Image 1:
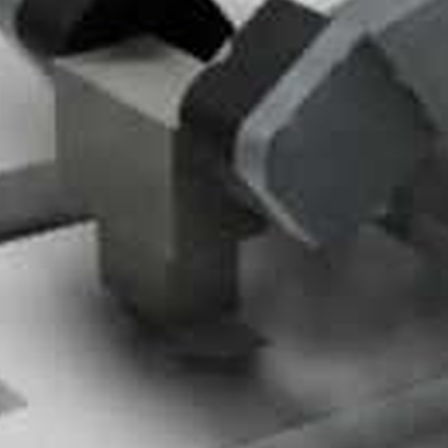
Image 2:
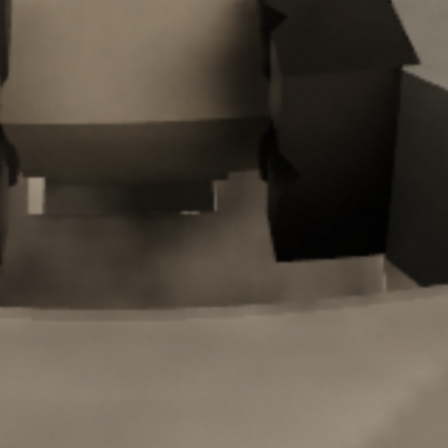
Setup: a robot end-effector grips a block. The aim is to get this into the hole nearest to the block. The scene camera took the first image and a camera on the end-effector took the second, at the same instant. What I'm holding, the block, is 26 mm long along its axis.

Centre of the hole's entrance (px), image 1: (186, 317)
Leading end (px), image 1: (163, 293)
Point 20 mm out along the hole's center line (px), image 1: (198, 154)
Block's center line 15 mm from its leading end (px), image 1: (161, 171)
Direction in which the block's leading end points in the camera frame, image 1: [-0.09, 0.87, 0.49]
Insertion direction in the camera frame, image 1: [-0.16, 0.88, 0.45]
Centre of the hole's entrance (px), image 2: (121, 168)
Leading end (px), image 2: (141, 147)
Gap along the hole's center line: 3 mm
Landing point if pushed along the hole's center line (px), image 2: (142, 152)
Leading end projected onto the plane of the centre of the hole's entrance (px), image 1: (162, 313)
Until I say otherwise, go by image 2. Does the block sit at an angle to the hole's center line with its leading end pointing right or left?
Left
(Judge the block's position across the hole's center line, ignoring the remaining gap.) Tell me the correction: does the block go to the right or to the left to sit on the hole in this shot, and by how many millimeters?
To the left, 2 millimeters
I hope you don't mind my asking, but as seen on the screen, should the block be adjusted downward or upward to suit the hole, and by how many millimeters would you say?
Downward, 2 mm
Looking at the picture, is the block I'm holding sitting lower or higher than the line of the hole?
higher
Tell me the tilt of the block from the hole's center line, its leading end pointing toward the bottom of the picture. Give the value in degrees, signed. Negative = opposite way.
+4
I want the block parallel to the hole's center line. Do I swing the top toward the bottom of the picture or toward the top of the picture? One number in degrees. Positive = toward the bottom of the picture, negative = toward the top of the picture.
+4
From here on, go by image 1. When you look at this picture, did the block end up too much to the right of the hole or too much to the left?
left
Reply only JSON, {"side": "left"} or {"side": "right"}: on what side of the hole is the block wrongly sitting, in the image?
{"side": "left"}
